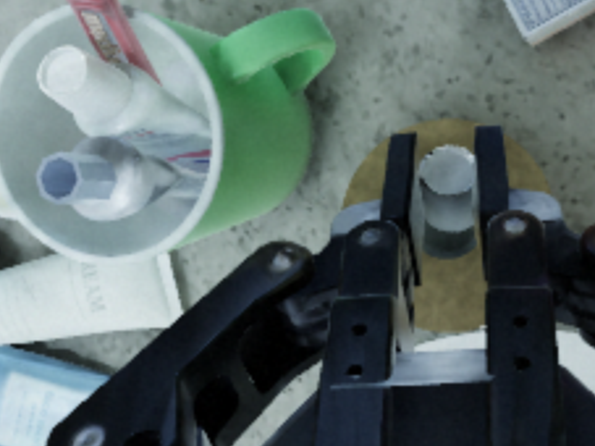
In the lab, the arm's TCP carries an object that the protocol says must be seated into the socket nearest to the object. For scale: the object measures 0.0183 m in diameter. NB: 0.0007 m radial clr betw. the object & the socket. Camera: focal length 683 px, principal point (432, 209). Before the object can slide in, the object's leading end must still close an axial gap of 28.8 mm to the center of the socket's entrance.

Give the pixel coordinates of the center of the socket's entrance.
(447, 222)

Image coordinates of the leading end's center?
(453, 203)

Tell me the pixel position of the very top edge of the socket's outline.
(447, 191)

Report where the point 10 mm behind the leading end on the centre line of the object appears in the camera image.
(450, 187)

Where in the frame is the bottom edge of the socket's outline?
(447, 252)

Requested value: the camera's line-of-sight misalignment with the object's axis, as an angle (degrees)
26

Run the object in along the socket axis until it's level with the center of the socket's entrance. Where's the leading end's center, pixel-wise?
(456, 220)

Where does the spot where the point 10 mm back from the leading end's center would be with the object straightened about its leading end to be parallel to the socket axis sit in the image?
(452, 195)

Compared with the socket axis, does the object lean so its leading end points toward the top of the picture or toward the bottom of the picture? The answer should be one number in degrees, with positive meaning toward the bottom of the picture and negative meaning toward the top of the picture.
14
